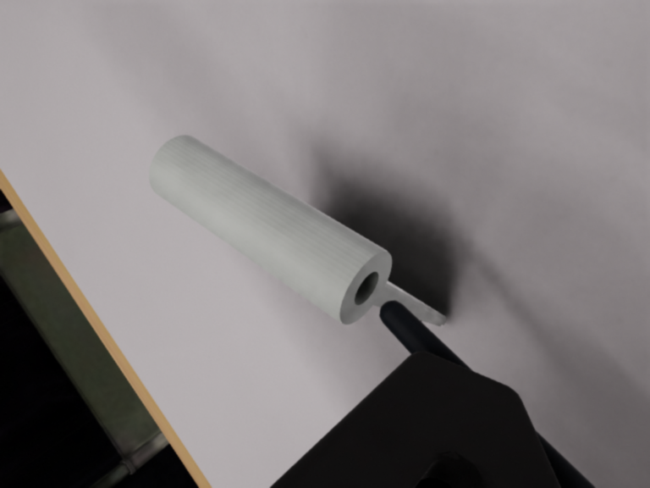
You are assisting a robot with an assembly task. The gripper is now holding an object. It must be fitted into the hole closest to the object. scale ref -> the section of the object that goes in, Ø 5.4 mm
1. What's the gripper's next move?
Tilt the object's rear end 12 degrees up in the image and 4 degrees away from the camera, pivoting on its leading end. Shift the object 1 mm up in the image. Then push it straight in.
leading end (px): (384, 305)
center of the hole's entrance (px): (366, 288)
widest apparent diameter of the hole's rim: 39 px
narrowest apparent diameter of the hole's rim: 14 px
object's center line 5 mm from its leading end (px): (406, 327)
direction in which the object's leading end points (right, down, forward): [-0.60, -0.61, 0.52]
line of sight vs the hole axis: 68 degrees
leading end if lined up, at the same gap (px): (387, 301)
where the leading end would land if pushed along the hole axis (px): (363, 291)
